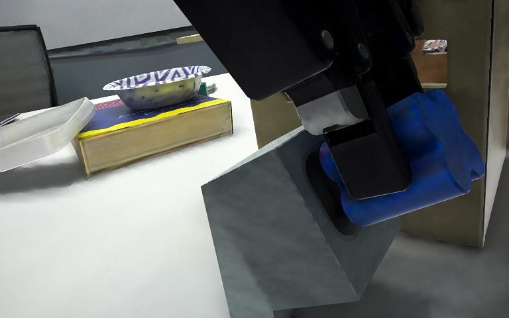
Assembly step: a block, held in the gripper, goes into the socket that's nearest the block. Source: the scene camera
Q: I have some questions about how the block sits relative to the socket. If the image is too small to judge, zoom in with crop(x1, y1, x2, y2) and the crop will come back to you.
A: crop(249, 58, 509, 318)
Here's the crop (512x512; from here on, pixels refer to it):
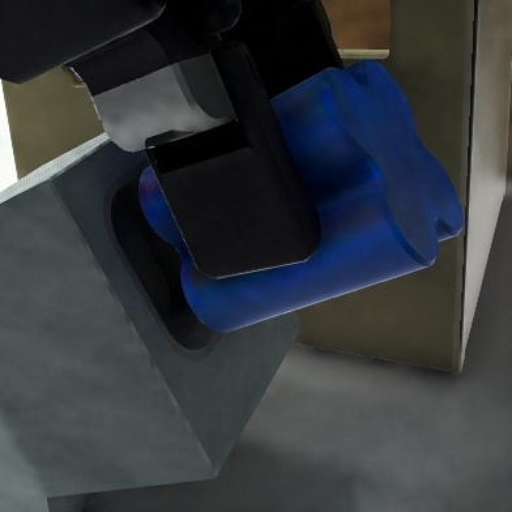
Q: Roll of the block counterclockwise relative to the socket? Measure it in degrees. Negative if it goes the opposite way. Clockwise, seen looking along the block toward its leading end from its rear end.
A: -10
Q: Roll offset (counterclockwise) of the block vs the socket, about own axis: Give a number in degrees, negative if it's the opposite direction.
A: -10
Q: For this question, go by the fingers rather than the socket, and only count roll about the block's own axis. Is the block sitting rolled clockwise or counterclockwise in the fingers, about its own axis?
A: clockwise
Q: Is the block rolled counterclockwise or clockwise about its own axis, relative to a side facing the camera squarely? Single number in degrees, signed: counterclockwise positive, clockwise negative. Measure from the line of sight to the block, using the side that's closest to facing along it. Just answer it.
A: 3
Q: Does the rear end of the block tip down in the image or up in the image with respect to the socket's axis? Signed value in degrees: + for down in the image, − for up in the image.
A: -3
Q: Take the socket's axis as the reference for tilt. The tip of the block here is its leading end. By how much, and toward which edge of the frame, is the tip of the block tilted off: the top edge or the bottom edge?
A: 3° toward the bottom edge
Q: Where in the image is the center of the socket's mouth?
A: (182, 247)
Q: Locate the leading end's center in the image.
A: (208, 235)
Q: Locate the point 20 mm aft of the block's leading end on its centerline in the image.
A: (296, 198)
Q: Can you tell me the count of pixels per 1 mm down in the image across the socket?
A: 4.8
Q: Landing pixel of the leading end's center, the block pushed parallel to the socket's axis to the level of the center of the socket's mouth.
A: (181, 245)
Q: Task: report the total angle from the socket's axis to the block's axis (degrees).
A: 3
